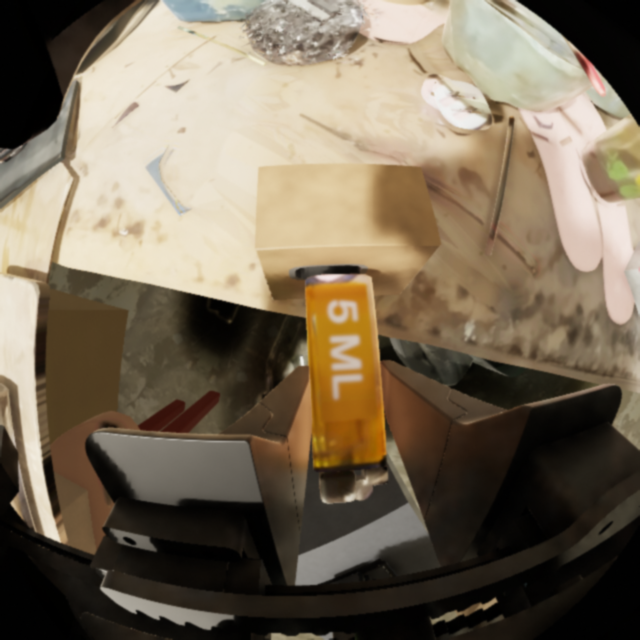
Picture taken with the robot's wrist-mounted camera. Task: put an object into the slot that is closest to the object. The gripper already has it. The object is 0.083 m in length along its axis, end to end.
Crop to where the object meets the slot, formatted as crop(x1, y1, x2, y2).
crop(180, 200, 560, 580)
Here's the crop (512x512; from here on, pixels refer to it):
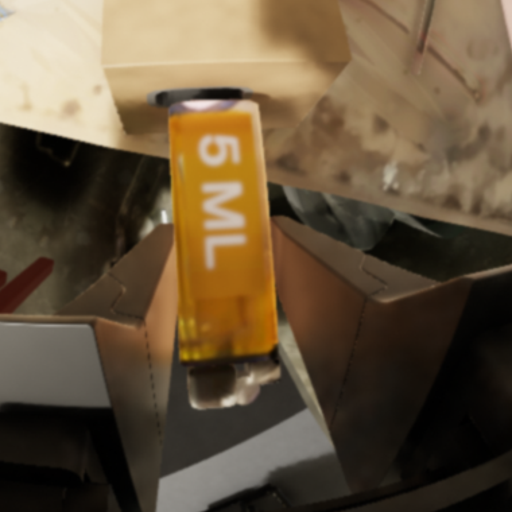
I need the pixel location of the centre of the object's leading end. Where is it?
(213, 106)
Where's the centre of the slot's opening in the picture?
(199, 97)
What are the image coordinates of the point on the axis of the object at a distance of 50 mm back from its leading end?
(225, 282)
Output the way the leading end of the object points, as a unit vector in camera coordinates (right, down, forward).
[-0.05, -0.96, 0.27]
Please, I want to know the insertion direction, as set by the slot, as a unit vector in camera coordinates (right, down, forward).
[-0.06, -0.97, 0.24]
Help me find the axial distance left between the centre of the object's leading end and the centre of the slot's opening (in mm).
6 mm
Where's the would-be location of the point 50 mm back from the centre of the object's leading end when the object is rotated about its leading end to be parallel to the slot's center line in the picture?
(226, 282)
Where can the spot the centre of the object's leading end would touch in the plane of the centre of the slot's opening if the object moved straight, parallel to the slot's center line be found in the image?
(211, 88)
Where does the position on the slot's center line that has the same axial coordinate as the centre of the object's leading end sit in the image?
(201, 114)
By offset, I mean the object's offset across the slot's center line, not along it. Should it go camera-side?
No.
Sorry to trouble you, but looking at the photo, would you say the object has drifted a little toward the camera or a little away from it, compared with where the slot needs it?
toward
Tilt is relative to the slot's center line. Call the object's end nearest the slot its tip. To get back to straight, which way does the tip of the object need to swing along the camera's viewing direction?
Toward the camera
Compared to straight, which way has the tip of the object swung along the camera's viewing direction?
Away from the camera
